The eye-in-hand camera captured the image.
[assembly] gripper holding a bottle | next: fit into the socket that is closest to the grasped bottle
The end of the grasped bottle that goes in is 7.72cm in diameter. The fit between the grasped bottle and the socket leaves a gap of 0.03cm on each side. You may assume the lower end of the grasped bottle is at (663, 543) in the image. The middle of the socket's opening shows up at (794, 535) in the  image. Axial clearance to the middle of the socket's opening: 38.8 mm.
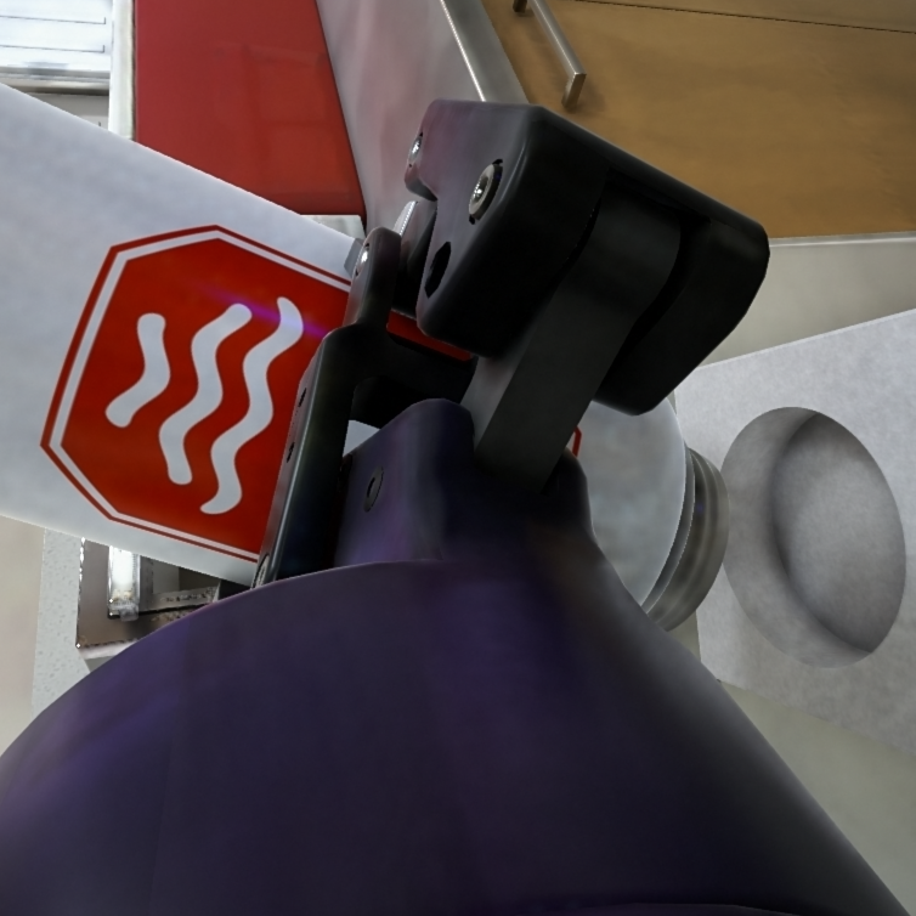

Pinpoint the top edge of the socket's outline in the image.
(769, 410)
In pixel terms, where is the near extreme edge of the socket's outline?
(901, 522)
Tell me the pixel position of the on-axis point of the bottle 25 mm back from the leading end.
(593, 517)
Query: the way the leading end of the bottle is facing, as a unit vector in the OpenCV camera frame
[0.90, 0.33, 0.29]
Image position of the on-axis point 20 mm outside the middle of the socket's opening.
(738, 543)
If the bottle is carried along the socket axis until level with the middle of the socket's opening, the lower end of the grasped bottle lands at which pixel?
(772, 529)
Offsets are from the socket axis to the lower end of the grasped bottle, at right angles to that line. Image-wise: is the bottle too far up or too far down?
Too far up
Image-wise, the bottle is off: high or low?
High
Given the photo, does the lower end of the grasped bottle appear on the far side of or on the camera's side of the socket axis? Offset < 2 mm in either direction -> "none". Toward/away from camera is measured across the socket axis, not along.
far side
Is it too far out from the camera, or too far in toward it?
Too far out from the camera, 9.6 mm.
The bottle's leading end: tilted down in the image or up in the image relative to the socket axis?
down
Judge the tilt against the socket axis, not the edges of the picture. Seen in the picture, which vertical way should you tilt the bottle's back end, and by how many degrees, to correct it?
Down, 23°
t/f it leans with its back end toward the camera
true
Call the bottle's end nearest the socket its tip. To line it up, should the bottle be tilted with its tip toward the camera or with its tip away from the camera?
Tilt it 6° with its tip toward the camera.
